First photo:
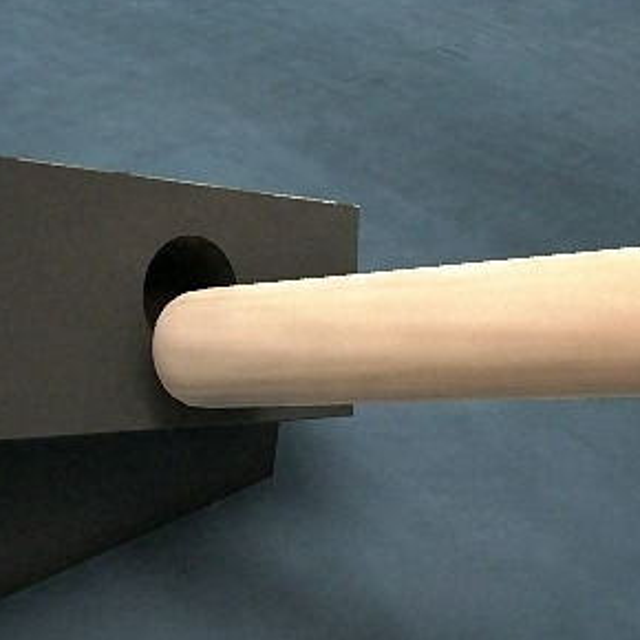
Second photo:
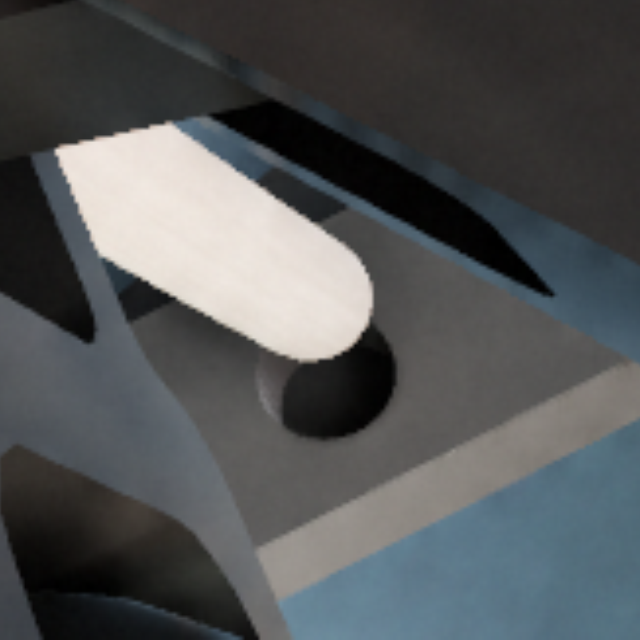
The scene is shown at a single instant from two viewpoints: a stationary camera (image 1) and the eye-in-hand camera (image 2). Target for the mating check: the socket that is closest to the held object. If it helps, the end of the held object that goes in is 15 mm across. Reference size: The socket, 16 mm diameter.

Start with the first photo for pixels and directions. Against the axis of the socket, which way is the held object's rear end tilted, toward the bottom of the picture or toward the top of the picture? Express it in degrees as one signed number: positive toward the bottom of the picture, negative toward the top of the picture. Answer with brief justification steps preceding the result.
Leading end at (184, 349)
50 mm back along its center line: (560, 325)
If it were straight, that would be at (522, 370)
The difference has a component of 45.4 px toward the top of the picture
At about 10.13 px/mm, that's 45.4 / 10.13 = 4.5 mm
Its rear end leans asin(4.5 / 50) = 5° that way, so its leading end points toward the bottom of the picture
Answer: -5

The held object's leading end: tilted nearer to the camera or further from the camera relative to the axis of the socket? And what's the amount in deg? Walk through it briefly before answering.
If it were straight, the held object would be seen about 40° from end-on
It's seen about 49° from end-on
Its rear end leans 49 - 40 = 9° further from the camera, so its leading end points nearer to the camera
Answer: nearer, 9°

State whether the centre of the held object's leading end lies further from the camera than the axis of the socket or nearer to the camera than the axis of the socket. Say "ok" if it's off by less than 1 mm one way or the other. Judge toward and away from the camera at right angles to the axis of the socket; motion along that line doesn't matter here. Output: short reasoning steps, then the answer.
The first photo: leading end at (184, 349), socket at (192, 296)
The second photo: leading end at (316, 302), socket at (325, 372)
Let g be the gap along the axis, d the offset away from the first photo's camera, and s the offset downward in the first photo
s ≈ 6.9 mm
In the first photo it looks -1.0 mm out along the axis: 0.65 g + 0.76 d - 0.03 s = -1.0
In the second photo it looks 3.5 mm across the axis (right is positive): -1.0 d + 0.06 s = 3.5
Solving: g = 2.4 mm, d = -3.1 mm
Answer: nearer

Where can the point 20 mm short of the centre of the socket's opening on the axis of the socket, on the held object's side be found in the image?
(303, 297)

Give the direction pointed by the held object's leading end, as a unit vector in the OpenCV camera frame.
[-0.84, 0.05, 0.54]

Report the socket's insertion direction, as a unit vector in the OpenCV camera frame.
[-0.74, -0.04, 0.67]

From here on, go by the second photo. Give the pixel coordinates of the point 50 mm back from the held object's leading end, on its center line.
(147, 182)

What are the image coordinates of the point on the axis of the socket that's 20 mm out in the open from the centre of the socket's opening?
(282, 304)

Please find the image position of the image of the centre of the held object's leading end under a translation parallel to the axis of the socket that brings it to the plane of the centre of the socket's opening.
(321, 310)

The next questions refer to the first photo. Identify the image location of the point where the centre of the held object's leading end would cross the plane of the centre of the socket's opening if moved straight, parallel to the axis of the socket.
(171, 349)

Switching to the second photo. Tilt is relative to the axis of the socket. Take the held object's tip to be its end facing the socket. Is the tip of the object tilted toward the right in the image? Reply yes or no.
yes

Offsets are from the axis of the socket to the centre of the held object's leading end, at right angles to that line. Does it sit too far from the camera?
Yes.
